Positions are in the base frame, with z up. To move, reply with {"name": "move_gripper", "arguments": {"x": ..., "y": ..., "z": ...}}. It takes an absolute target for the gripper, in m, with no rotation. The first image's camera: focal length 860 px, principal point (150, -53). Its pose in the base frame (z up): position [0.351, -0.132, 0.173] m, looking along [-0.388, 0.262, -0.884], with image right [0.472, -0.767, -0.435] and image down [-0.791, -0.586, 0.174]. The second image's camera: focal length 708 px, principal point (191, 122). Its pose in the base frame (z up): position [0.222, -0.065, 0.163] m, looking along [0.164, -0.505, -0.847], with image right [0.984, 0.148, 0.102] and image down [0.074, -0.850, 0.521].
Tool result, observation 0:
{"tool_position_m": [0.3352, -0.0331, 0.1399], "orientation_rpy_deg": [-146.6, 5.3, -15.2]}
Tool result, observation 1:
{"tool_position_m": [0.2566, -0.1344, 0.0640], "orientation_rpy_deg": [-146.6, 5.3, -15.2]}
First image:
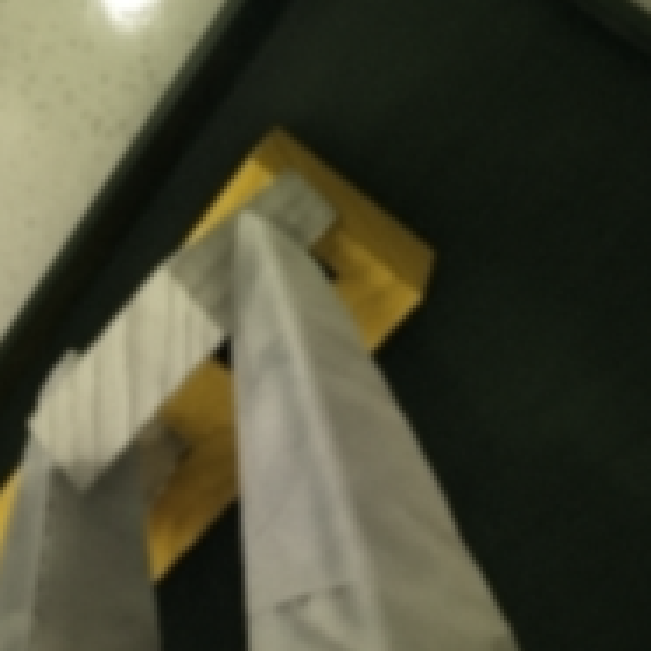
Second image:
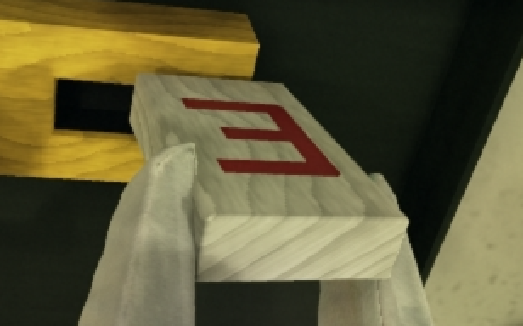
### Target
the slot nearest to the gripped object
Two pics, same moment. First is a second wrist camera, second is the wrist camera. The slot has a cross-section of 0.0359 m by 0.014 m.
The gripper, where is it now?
[0.2566, -0.1344, 0.0640]
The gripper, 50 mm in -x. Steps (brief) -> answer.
Now at [0.2566, -0.1344, 0.0640]
Move by [-0.0500, 0.0000, 0.0000]
x: 0.2566 - 0.0500 = 0.2066
y: -0.1344 + 0.0000 = -0.1344
z: 0.0640 + 0.0000 = 0.0640
So: {"name": "move_gripper", "arguments": {"x": 0.2066, "y": -0.1344, "z": 0.0640}}
